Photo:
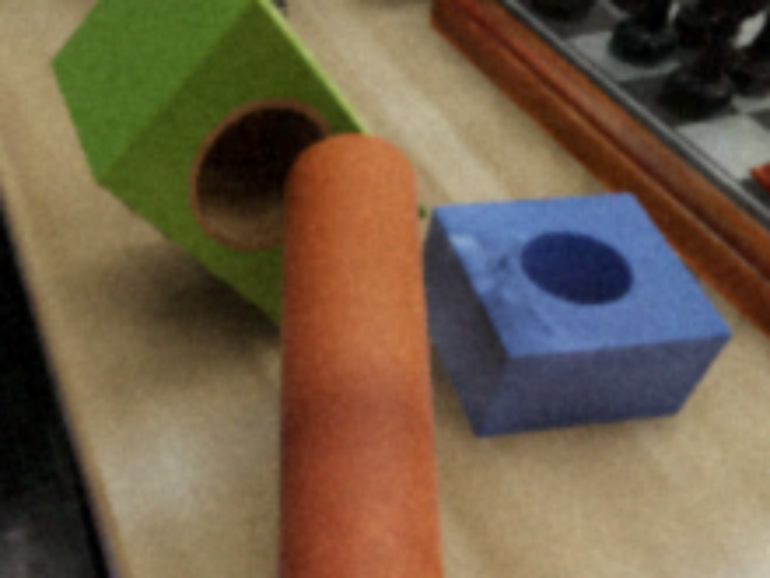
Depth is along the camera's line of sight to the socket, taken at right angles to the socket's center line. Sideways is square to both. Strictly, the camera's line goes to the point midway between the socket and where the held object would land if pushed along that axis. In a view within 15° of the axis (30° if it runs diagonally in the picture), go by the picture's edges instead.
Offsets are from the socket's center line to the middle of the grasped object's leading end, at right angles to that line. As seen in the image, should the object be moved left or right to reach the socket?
Left
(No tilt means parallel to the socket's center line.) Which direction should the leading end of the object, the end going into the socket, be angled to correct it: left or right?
left
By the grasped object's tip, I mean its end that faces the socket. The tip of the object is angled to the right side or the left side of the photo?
It is angled to the right side.
